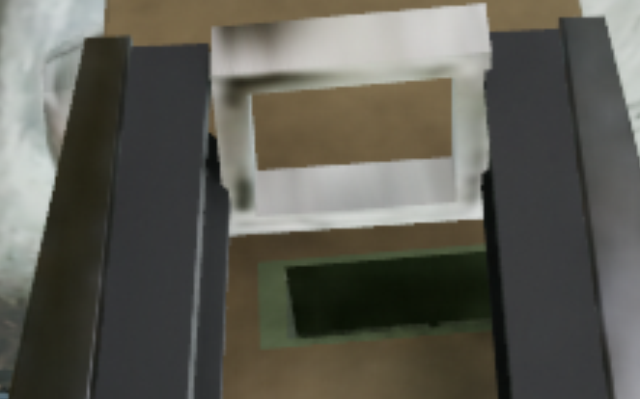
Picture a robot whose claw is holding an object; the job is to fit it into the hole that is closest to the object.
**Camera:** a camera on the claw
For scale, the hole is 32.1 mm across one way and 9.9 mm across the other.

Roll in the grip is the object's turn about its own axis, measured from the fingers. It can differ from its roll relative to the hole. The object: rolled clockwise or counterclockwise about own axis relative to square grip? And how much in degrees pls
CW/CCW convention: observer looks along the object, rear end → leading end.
Counterclockwise, 1 degree
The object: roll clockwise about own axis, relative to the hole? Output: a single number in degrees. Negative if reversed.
1
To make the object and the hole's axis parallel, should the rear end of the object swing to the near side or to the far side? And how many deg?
0 degrees
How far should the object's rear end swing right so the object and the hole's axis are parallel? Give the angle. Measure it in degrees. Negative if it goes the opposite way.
1
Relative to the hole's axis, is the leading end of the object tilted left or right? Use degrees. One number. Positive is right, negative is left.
1
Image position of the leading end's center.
(355,204)
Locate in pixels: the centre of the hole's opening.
(420,291)
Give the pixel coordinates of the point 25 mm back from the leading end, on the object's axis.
(338,60)
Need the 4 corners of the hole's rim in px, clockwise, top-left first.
(285,267), (547,246), (559,317), (287,339)
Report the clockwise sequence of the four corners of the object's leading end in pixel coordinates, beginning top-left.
(228,190), (481,172), (486,218), (227,235)
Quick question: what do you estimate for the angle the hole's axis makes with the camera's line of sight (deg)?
30 degrees
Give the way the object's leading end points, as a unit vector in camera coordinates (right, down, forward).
[0.05, 0.62, 0.78]
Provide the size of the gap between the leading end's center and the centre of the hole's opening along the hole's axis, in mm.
20.9 mm
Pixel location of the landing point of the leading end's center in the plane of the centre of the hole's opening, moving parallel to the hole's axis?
(364,299)
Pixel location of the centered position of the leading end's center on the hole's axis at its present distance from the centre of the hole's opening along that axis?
(416,196)
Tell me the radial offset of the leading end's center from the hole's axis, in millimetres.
6.7 mm
